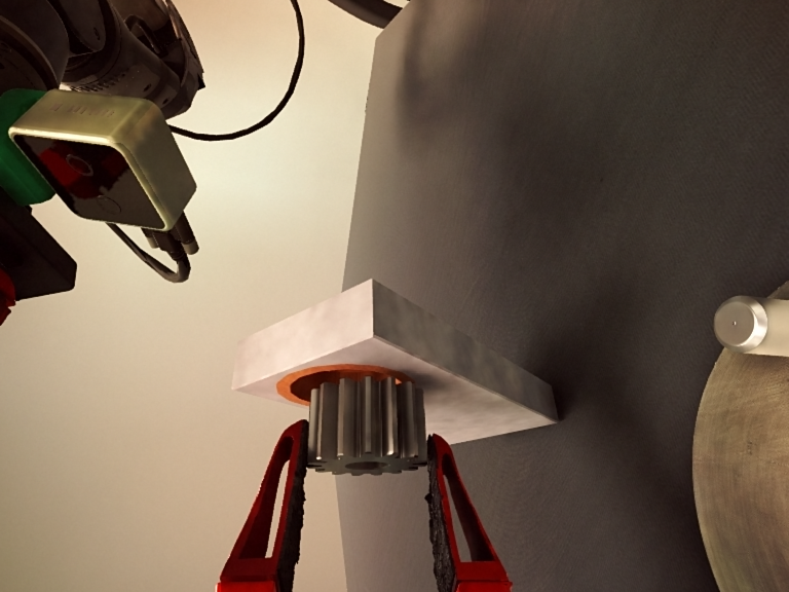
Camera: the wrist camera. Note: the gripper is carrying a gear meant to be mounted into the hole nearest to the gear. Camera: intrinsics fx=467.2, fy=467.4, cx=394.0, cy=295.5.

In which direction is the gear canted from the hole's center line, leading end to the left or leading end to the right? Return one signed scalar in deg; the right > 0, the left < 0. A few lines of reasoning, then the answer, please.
Leading end at (367, 395)
20 mm back along its center line: (367, 450)
If it were straight, that would be at (367, 450)
The difference has a component of 0.6 px to the left
At about 2.84 px/mm, that's 0.6 / 2.84 = 0.2 mm
Its rear end leans asin(0.2 / 20) = 1° that way, so its leading end points to the right
=> +1
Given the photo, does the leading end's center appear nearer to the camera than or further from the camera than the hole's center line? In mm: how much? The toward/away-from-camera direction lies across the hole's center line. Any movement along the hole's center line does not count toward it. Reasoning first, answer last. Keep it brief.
Leading end at (367, 395), hole at (347, 389)
Gap along the axis ≈ 4.2 mm
Pushed straight in, it lands at (367, 384)
Its miss has a component of 5.2 px nearer to the camera
Scale that way ≈ 0.85 px/mm
Offset = 5.2 / 0.85 = 6.1 mm
=> nearer, 6.1 mm
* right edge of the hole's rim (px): (403, 388)
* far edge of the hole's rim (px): (348, 406)
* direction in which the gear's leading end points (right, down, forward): [-0.03, -0.87, 0.50]
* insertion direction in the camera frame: [-0.04, -0.87, 0.49]
